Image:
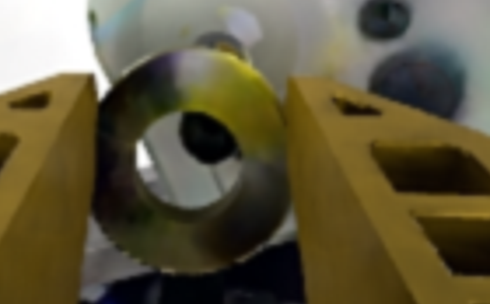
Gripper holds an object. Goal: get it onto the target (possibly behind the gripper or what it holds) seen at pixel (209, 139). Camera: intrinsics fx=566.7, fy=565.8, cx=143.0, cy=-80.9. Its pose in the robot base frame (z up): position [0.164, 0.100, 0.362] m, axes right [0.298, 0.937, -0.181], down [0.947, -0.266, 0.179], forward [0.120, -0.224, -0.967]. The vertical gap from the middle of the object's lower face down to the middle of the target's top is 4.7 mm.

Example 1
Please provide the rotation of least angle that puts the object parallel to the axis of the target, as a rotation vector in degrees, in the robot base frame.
[8, 9, 0]
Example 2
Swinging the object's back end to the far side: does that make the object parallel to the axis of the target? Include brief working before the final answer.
Leading end at (186, 152)
10 mm back along its center line: (185, 178)
If it were straight, that would be at (179, 190)
The difference has a component of 11.9 px to the near side
At about 5.79 px/mm, that's 11.9 / 5.79 = 2.1 mm
Its back end leans asin(2.1 / 10) = 12° that way, so its leading end points to the far side
So: yes
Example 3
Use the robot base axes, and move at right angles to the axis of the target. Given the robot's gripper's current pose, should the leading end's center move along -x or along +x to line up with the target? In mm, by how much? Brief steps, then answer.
Move right ≈ 3.6 mm, along [0.41, 0.91, 0.00]
Move to the far side ≈ -0.4 mm, along [0.91, -0.41, 0.00]
x: 3.6 × 0.41 + -0.4 × 0.91 = 1.1 mm
So: +x, 1.1 mm
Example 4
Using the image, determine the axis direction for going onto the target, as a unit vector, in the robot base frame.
[0.00, 0.00, -1.00]
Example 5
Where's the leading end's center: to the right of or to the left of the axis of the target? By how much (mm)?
left, 3.6 mm
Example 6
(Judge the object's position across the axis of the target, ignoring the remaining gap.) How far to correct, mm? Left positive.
-3.6 mm
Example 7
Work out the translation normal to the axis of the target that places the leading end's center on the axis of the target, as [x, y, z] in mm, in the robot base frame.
[1.1, 3.5, 0.0]
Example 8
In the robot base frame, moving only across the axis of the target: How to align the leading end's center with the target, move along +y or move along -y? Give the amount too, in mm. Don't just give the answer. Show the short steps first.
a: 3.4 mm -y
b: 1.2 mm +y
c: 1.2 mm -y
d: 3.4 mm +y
Move right ≈ 3.6 mm, along [0.41, 0.91, 0.00]
Move to the far side ≈ -0.4 mm, along [0.91, -0.41, 0.00]
y: 3.6 × 0.91 + -0.4 × -0.41 = 3.4 mm
So: d
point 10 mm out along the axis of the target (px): (205, 174)
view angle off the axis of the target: 32 deg
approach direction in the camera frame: [0.18, -0.18, 0.97]
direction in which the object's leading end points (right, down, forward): [0.09, 0.01, 1.00]
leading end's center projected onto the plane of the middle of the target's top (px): (189, 137)
